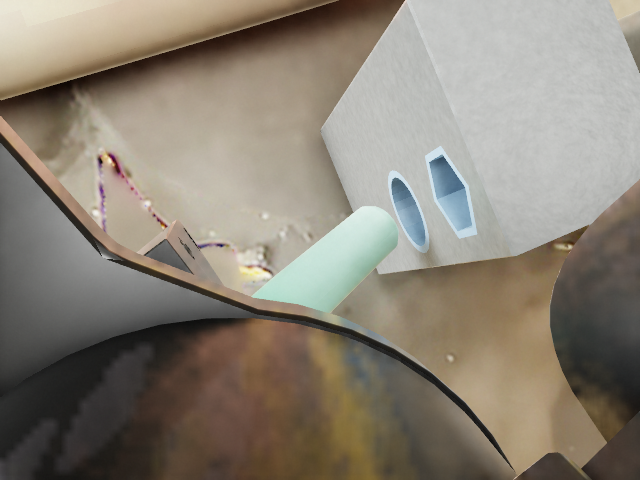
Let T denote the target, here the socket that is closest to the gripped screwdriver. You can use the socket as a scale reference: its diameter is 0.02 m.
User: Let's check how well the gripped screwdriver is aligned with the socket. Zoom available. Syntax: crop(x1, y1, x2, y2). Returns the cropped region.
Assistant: crop(220, 70, 490, 340)
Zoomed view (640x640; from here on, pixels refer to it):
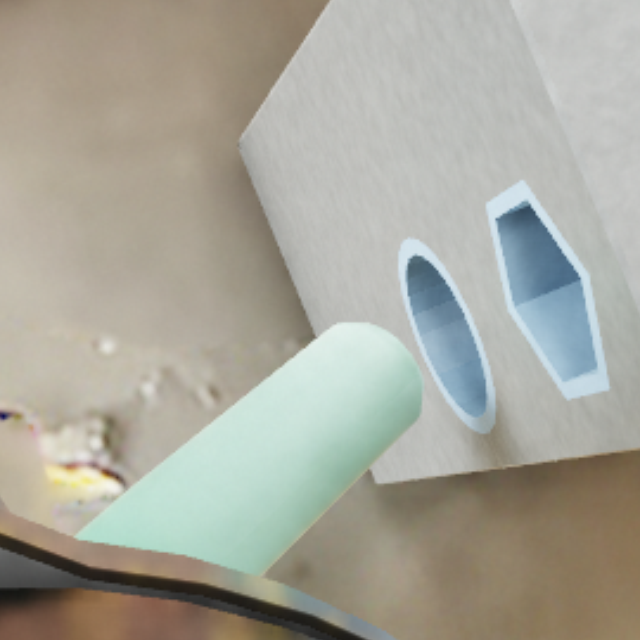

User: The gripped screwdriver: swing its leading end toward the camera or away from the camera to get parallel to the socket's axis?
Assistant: toward

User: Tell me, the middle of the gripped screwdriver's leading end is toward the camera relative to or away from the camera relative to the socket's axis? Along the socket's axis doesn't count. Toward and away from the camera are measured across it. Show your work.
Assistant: Leading end at [394, 356], socket at [445, 336]
Gap along the axis ≈ 8.0 mm
Pushed straight in, it lands at [458, 329]
Its miss has a component of 14.7 px toward the camera
Scale that way ≈ 2.56 px/mm
Offset = 14.7 / 2.56 = 5.7 mm
Answer: toward

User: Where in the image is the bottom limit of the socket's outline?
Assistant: [478, 418]

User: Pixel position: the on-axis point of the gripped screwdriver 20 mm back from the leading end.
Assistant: [269, 466]

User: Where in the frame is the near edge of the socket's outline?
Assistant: [469, 326]

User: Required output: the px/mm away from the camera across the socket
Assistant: 2.5

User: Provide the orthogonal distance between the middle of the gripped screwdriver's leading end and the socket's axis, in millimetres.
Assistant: 5.8
